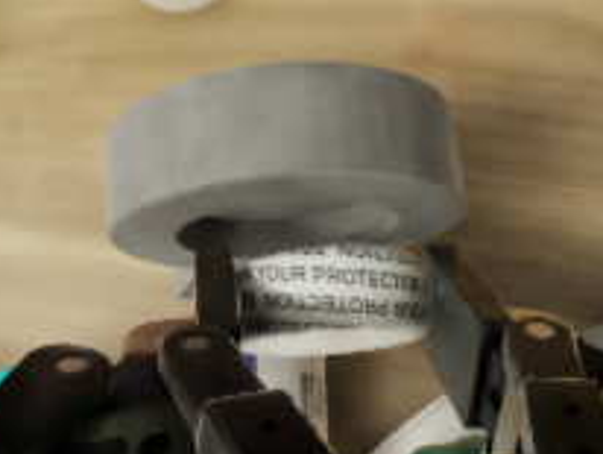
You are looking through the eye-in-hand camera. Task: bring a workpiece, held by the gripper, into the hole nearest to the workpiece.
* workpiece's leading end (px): (326, 268)
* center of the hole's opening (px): (287, 232)
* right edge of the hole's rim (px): (399, 222)
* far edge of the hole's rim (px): (291, 256)
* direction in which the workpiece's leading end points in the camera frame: [-0.03, -0.97, 0.25]
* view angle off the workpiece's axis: 77.1 deg
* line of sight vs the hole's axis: 75.7 deg
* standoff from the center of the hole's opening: 7.6 mm
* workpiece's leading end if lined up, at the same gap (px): (290, 269)
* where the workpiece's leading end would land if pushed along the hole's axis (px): (322, 231)
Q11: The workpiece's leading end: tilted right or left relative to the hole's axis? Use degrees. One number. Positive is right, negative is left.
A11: 0.2
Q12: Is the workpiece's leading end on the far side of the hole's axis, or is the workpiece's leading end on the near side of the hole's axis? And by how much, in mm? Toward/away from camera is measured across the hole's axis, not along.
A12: Unclear from this view: probably between 1.0 mm to the near side and 10.0 mm to the far side. A closer look or another angle would help.
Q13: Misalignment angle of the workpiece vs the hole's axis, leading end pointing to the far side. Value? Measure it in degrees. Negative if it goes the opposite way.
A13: 1.2
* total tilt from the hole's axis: 1.2 deg
